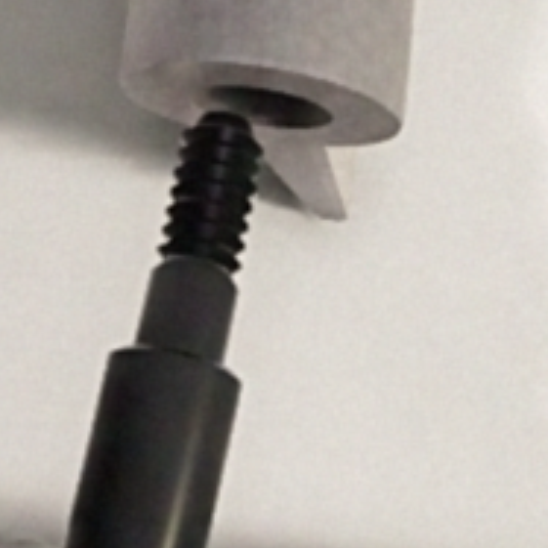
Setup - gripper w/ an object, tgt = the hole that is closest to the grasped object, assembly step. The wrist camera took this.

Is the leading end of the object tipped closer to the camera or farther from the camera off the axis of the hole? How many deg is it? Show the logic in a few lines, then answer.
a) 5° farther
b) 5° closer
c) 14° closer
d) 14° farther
If it were straight, the object would be seen about 76° from end-on
It's seen about 62° from end-on
Its rear end leans 76 - 62 = 14° closer to the camera, so its leading end points farther from the camera
Answer: d
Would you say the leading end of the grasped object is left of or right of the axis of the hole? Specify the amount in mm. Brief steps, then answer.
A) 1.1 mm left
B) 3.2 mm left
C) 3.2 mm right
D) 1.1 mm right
Leading end at (226, 123), hole at (261, 108)
Gap along the axis ≈ 2.7 mm
Pushed straight in, it lands at (229, 97)
Its miss has a component of 32.8 px left
Scale that way ≈ 10.2 px/mm
Offset = 32.8 / 10.2 = 3.2 mm
Answer: B
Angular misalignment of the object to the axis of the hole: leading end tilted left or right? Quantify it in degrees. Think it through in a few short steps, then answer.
Leading end at (226, 123)
30 mm back along its center line: (164, 418)
If it were straight, that would be at (181, 426)
The difference has a component of 15.5 px left
At about 10.71 px/mm, that's 15.5 / 10.71 = 1.4 mm
Its rear end leans asin(1.4 / 30) = 3° that way, so its leading end points right
Answer: 3° right
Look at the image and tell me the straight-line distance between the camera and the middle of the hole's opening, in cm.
9.9 cm
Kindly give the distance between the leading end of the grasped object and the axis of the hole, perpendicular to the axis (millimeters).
3.9
